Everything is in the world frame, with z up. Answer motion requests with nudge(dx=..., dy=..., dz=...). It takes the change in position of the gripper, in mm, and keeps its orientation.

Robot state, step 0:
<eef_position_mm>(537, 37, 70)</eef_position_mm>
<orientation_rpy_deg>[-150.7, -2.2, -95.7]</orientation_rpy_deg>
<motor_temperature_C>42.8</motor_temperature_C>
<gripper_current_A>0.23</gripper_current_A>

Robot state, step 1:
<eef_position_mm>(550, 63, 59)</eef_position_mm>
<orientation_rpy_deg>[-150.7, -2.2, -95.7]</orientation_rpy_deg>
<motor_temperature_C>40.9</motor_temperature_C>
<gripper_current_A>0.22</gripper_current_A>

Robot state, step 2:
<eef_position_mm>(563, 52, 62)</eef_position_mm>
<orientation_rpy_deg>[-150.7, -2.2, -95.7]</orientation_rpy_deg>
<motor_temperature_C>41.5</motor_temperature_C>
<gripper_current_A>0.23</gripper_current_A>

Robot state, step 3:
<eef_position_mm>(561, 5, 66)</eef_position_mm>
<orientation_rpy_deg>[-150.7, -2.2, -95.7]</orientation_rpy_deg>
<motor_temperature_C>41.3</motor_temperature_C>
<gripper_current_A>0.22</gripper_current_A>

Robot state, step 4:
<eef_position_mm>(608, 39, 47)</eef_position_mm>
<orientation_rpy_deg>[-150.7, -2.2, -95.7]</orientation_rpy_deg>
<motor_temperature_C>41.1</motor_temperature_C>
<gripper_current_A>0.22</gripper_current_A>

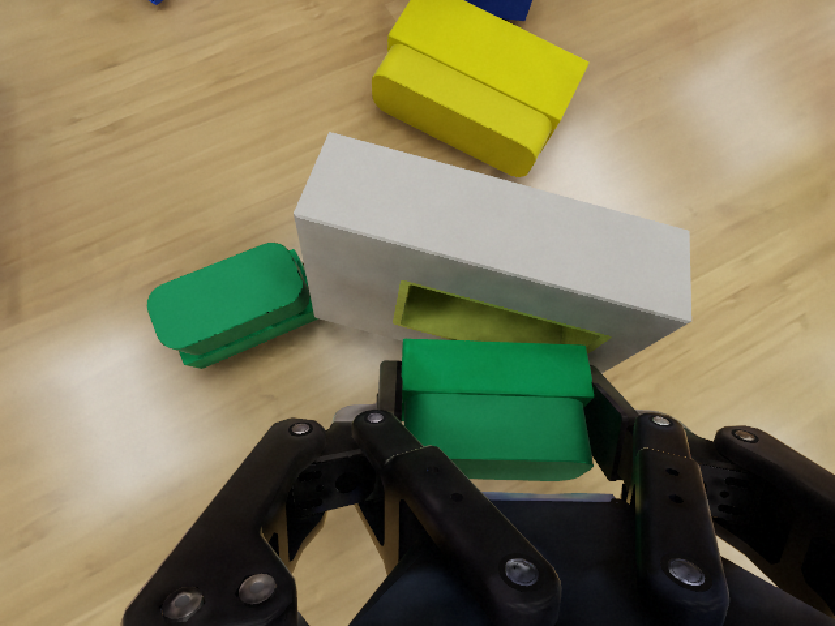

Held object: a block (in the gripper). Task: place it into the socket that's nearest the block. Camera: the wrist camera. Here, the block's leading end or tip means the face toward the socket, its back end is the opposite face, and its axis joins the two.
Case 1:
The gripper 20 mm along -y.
nudge(dx=0, dy=-20, dz=0)
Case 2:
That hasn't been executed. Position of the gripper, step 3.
(561, 5, 66)
